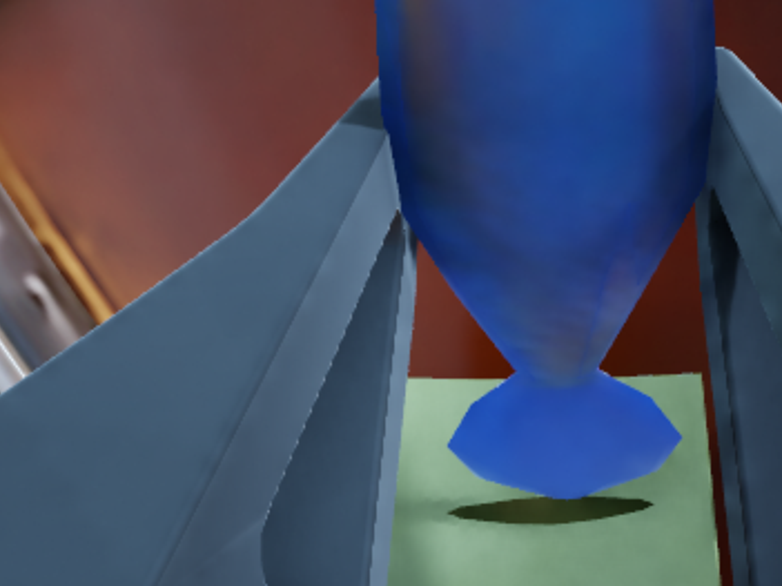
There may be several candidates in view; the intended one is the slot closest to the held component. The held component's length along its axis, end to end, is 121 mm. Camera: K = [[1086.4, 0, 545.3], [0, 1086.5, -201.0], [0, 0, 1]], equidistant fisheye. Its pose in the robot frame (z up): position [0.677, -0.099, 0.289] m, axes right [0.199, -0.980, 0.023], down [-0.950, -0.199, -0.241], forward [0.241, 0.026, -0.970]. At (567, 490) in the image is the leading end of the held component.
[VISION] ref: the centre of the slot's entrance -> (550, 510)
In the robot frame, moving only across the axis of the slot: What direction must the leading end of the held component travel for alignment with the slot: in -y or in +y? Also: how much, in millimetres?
3.5 mm +y

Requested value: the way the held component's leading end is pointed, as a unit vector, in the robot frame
[-0.66, -0.18, -0.73]

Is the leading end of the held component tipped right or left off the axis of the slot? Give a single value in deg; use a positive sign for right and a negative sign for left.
-0.4

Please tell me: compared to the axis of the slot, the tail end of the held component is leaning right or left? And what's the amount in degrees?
0.4° right

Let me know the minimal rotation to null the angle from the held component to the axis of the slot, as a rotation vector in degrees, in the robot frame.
[-1, 2, 0]

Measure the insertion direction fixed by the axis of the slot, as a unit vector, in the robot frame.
[-0.68, -0.19, -0.71]

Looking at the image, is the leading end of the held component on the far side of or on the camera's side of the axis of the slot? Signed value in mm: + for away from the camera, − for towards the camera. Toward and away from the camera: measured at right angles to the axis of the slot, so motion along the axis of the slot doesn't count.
-3.2

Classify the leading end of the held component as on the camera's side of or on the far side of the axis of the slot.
camera's side

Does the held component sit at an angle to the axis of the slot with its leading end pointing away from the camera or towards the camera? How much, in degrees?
1.7° away

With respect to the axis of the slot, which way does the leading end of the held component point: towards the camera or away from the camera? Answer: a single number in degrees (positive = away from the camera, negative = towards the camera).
+1.7
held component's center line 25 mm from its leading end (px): (564, 430)
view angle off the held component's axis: 20.7°
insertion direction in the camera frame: [0.04, 0.85, 0.52]
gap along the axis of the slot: 16.7 mm
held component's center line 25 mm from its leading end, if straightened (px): (563, 426)
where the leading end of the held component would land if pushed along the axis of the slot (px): (569, 525)
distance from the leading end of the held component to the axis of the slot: 4.4 mm
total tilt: 1.7°
